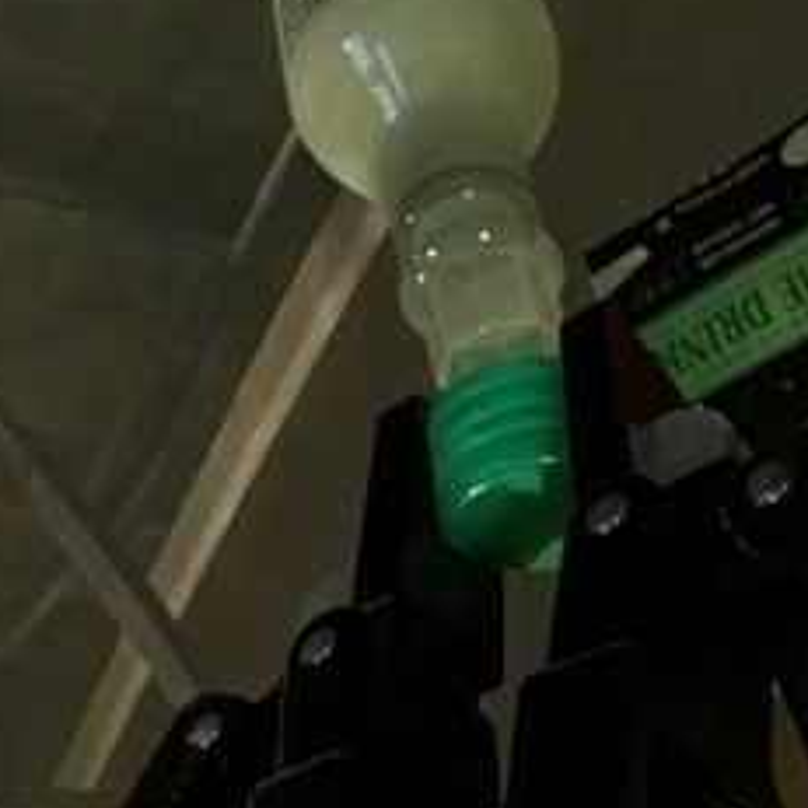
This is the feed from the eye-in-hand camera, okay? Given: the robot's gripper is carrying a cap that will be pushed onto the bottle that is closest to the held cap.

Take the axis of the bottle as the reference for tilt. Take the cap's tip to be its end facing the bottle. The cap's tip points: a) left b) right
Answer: b

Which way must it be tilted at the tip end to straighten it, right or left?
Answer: left

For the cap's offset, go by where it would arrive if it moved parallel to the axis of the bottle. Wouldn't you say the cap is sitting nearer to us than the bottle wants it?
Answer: Yes

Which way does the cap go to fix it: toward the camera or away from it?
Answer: Away from the camera, 7.2 mm.

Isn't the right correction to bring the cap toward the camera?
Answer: No
